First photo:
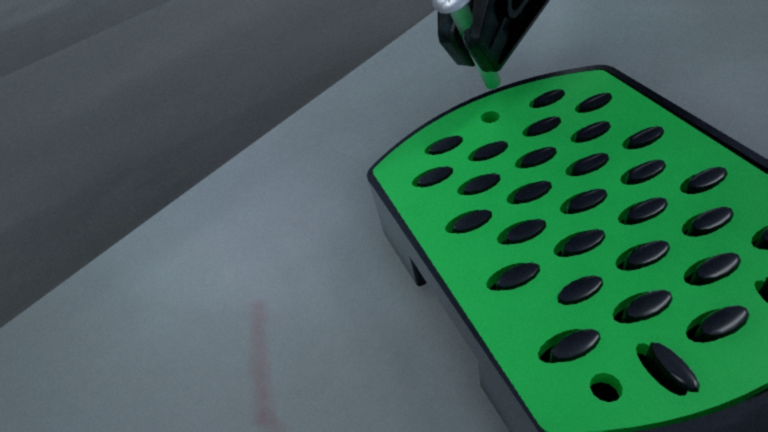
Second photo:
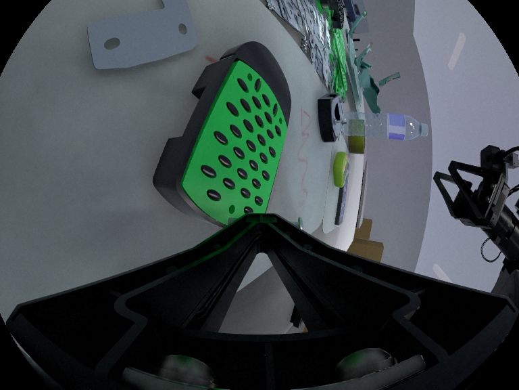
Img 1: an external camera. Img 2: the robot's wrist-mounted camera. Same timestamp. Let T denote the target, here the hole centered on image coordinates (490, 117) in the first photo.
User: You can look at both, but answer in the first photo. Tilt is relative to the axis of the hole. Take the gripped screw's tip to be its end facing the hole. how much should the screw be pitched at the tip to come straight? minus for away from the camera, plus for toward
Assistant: +21°
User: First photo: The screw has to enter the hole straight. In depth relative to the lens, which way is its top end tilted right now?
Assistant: Toward the lens
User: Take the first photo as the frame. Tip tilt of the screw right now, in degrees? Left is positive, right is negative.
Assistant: -13°
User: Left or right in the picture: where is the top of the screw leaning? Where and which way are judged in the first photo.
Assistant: Left
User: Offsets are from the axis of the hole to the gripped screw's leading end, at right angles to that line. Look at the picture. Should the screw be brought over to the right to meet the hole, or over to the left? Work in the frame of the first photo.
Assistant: left
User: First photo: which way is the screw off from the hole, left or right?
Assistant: right
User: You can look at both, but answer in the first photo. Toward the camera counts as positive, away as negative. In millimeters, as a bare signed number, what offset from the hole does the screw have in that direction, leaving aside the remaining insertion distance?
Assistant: -7.6
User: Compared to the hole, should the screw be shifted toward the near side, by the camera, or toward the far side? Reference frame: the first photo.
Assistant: Toward the near side, 7.6 mm.
